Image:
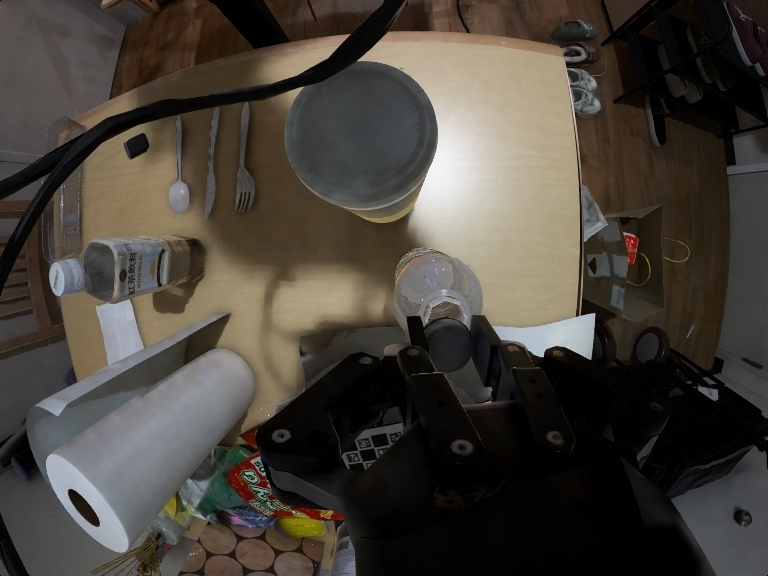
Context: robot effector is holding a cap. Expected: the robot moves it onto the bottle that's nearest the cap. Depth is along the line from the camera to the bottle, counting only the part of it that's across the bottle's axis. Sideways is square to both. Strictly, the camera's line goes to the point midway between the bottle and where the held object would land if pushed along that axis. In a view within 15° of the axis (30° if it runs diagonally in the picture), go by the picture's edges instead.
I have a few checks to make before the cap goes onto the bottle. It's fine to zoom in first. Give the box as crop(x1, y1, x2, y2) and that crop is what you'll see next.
crop(360, 260, 490, 390)
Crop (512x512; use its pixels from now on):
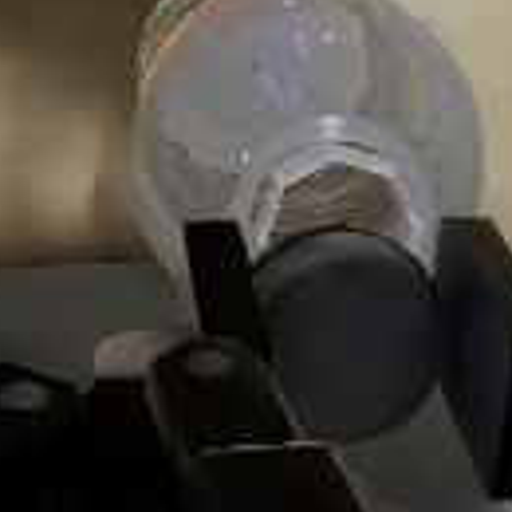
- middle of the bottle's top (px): (340, 233)
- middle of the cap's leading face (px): (333, 333)
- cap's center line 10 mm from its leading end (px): (347, 350)
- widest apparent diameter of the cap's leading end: 221 px
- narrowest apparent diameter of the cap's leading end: 209 px
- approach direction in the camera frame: [0.05, -0.16, 0.99]
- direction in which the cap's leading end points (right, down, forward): [0.00, -0.06, 1.00]
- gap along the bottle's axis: 18 mm
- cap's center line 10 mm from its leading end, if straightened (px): (342, 358)
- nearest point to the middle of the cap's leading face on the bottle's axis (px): (358, 267)
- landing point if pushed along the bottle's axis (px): (318, 294)
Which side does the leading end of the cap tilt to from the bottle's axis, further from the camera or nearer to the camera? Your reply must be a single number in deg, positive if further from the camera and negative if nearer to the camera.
4
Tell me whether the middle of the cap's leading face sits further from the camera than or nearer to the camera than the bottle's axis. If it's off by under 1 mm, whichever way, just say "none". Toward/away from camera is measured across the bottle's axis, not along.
further
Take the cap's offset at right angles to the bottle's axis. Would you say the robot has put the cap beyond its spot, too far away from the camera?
Yes
